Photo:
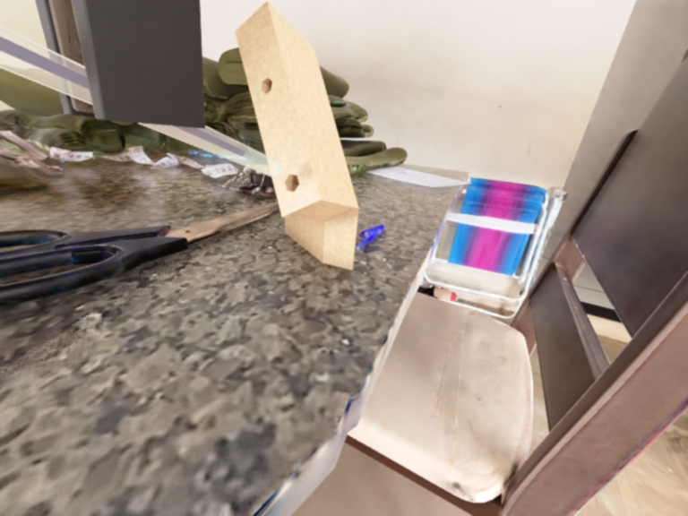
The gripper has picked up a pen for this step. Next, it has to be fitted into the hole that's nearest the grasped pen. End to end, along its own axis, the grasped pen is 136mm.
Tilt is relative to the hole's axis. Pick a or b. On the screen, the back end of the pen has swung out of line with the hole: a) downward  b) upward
b

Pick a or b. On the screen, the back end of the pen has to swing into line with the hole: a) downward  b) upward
a

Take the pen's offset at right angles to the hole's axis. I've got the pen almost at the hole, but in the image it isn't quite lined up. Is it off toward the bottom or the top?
top
